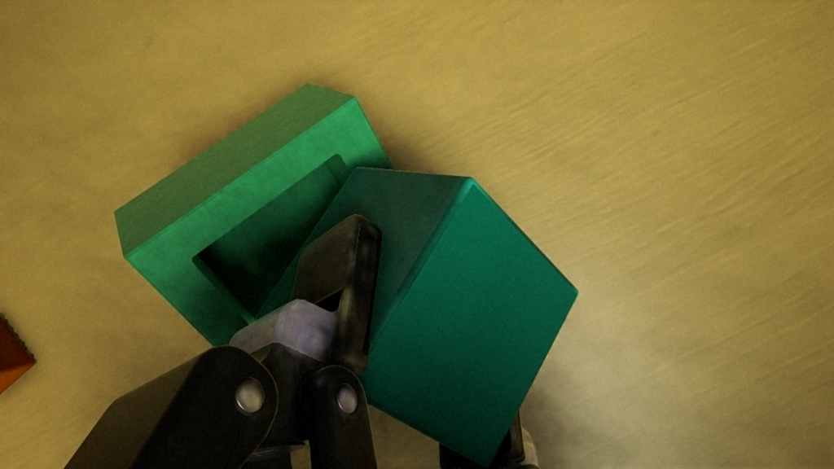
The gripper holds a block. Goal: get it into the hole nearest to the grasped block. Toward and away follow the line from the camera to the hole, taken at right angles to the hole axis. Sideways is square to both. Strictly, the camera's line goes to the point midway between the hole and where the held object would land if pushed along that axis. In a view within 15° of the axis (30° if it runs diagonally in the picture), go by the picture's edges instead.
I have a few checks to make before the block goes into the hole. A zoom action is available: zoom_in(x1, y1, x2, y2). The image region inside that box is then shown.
zoom_in(70, 49, 490, 469)
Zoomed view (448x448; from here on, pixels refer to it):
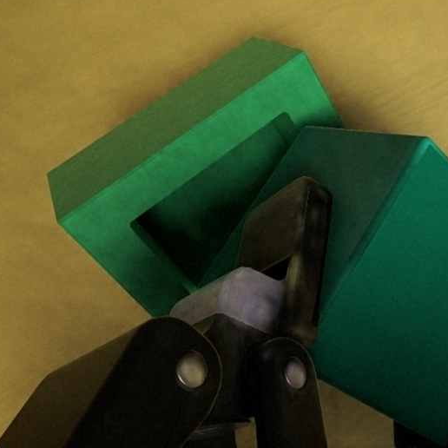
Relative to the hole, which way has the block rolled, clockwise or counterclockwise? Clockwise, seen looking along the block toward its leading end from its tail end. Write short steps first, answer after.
Across its leading end, its midline runs from (268, 331) to (364, 177)
Matched to the hole, that would run from (251, 316) to (377, 193)
So it's rolled about 16° counterclockwise
Answer: counterclockwise
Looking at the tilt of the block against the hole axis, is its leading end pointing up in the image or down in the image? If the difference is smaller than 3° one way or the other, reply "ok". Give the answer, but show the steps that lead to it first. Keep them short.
Leading end at (318, 251)
30 mm back along its center line: (383, 280)
If it were straight, that would be at (373, 302)
The difference has a component of 22.7 px up in the image
At about 4.25 px/mm, that's 22.7 / 4.25 = 5.3 mm
Its tail end leans asin(5.3 / 30) = 10° that way, so its leading end points down in the image
Answer: down
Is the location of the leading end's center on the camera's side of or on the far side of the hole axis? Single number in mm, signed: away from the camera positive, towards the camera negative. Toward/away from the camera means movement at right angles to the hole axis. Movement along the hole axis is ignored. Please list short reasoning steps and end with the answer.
Leading end at (318, 251), hole at (259, 232)
Gap along the axis ≈ 18.3 mm
Pushed straight in, it lands at (291, 227)
Its miss has a component of 19.6 px away from the camera
Scale that way ≈ 2.85 px/mm
Offset = 19.6 / 2.85 = 6.9 mm
Answer: +6.9
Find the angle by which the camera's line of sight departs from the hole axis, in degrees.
31
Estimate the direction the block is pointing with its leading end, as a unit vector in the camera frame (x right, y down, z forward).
[-0.59, -0.15, 0.79]
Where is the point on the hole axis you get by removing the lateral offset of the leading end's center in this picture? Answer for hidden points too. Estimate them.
(283, 257)
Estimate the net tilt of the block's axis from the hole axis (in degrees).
11
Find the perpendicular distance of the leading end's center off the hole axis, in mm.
10.2
